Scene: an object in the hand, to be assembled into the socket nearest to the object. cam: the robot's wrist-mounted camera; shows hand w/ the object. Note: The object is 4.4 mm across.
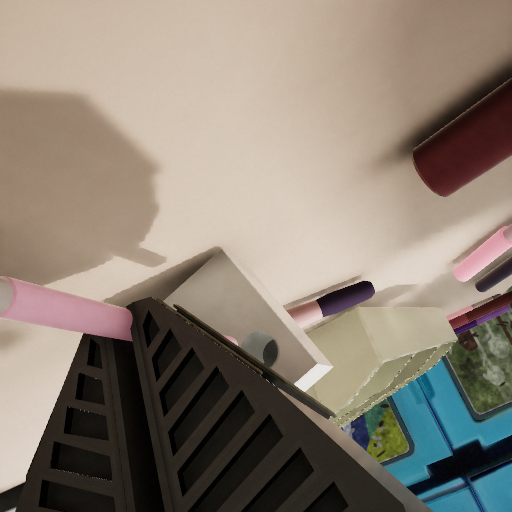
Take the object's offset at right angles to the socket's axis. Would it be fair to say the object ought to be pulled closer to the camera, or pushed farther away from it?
pulled

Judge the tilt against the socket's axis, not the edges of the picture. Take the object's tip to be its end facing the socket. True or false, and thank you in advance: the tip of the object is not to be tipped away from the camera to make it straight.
False
